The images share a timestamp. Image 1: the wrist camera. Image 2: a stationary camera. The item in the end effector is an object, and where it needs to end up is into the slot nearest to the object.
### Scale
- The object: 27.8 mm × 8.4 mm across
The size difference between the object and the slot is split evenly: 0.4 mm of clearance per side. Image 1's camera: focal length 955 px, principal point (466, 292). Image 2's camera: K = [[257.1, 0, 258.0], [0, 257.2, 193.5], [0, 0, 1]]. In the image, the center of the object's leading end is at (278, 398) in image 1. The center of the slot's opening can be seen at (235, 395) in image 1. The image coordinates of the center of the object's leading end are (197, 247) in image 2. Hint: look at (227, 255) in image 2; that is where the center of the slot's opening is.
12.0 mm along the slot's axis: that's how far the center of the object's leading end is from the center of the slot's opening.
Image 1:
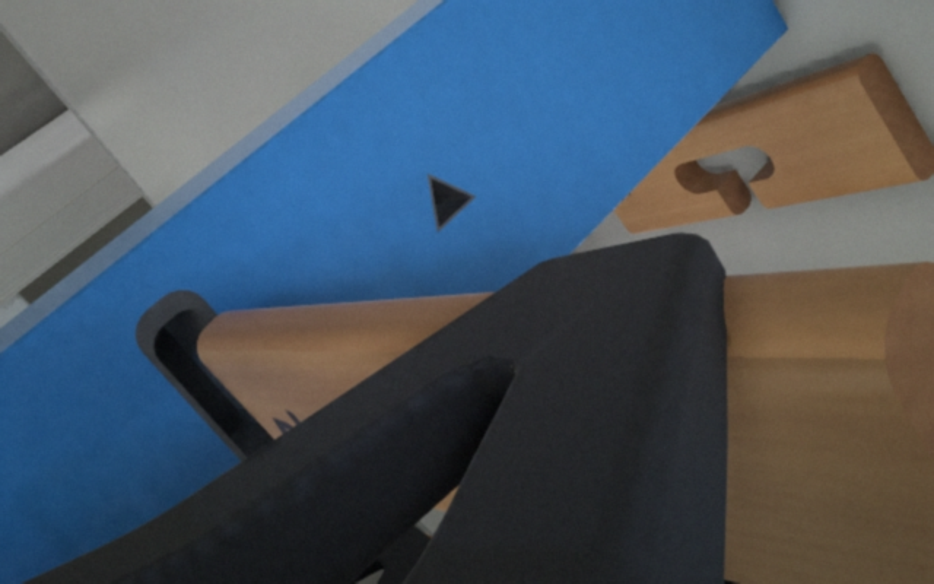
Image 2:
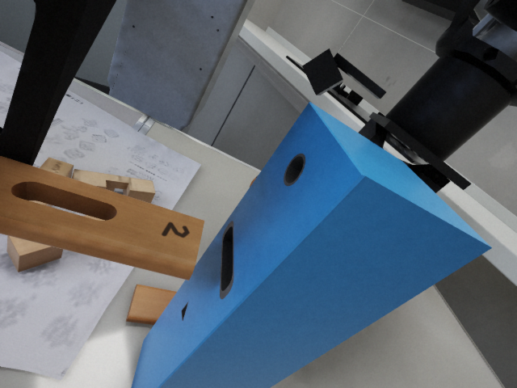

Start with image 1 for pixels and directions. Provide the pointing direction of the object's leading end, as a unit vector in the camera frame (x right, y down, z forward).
[-0.60, 0.04, 0.80]

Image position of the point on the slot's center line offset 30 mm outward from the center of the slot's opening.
(309, 413)

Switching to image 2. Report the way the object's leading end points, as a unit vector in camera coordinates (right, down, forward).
[0.91, 0.33, 0.26]

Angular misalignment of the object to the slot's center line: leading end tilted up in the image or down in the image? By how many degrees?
1.4° up

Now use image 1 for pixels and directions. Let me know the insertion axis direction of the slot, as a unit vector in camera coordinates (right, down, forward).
[-0.49, 0.02, 0.87]

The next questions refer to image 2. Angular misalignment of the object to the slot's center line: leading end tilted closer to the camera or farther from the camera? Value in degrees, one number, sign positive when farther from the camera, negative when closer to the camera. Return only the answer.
-7.0

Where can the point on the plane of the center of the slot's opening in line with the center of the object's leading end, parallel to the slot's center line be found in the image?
(224, 256)

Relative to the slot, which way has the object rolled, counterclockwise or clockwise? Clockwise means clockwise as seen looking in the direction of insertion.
Counterclockwise

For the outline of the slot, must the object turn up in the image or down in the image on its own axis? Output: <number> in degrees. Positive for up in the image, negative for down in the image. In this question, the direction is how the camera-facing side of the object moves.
-2.4

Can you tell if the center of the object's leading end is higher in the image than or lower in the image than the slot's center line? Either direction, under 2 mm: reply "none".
none

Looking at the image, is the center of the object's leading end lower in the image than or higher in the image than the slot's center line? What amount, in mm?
0.4 mm lower

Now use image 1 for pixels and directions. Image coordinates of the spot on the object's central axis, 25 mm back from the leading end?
(376, 408)

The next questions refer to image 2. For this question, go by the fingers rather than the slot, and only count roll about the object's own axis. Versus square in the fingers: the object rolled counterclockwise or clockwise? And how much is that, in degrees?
1.4° counterclockwise

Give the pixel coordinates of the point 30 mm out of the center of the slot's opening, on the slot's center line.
(151, 231)

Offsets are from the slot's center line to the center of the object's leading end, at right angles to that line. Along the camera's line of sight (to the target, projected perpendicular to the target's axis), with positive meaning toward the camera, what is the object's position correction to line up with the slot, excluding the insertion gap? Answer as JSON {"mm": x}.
{"mm": 2.4}

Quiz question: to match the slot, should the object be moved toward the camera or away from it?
Toward it

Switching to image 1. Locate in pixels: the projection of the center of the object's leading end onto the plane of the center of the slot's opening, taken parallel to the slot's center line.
(252, 392)

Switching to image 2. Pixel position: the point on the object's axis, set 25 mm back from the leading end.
(130, 228)

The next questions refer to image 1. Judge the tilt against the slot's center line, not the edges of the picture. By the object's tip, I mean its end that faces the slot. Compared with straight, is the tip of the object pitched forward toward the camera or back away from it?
The tip is pitched forward toward the camera.

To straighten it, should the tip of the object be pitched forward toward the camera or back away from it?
The tip should be pitched back away from the camera.
